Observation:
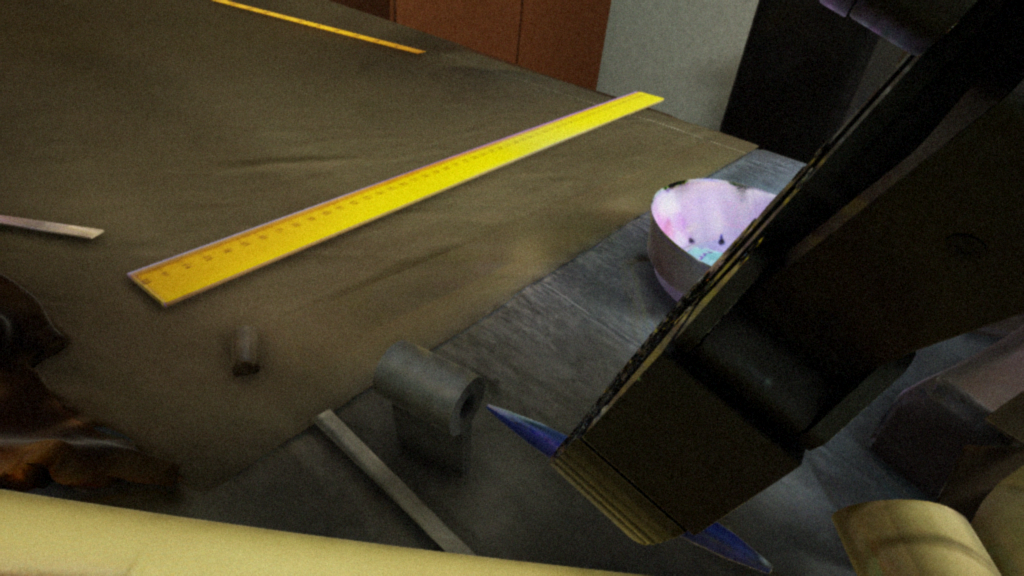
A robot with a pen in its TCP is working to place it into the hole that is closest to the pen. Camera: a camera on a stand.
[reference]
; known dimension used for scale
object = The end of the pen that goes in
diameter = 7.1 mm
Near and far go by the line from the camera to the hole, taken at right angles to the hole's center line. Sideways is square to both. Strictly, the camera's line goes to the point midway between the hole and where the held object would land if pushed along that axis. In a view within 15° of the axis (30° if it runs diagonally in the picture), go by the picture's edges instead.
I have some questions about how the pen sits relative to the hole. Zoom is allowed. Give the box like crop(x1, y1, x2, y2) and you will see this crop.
crop(440, 360, 570, 490)
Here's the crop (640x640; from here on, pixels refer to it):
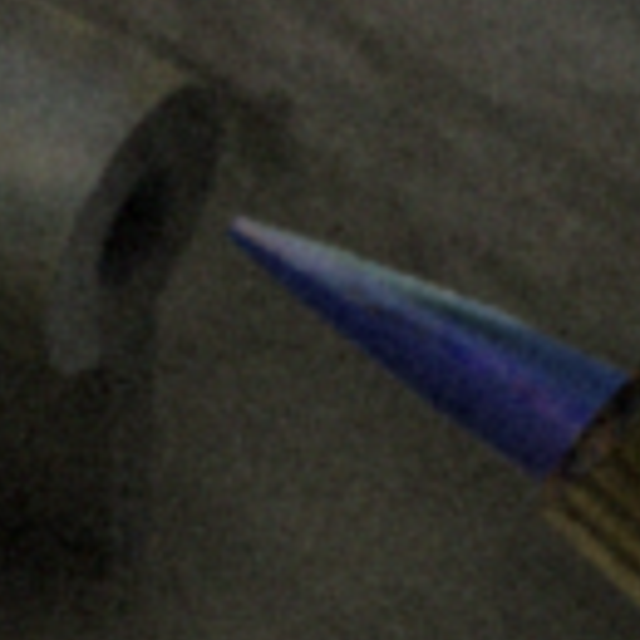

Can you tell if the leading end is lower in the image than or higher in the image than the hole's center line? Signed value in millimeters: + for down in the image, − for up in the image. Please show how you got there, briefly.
Leading end at (232, 226), hole at (137, 228)
Gap along the axis ≈ 6.3 mm
Pushed straight in, it lands at (148, 183)
Its miss has a component of 44.6 px up in the image
Scale that way ≈ 16.11 px/mm
Offset = 44.6 / 16.11 = 2.8 mm
=> -2.8

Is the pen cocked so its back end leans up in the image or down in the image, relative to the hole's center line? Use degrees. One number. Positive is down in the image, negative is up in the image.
+3

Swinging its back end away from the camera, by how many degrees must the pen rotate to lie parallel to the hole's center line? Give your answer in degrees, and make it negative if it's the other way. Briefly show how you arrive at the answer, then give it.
Leading end at (232, 226)
20 mm back along its center line: (503, 383)
If it were straight, that would be at (513, 371)
The difference has a component of 3.4 px toward the camera
At about 3.86 px/mm, that's 3.4 / 3.86 = 0.9 mm
Its back end leans asin(0.9 / 20) = 3° that way, so its leading end points away from the camera
=> +3

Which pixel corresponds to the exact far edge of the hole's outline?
(159, 239)

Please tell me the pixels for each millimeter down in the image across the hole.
16.1

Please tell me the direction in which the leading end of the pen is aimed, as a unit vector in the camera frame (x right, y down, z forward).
[-0.82, -0.38, 0.42]

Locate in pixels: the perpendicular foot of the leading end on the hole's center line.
(221, 271)
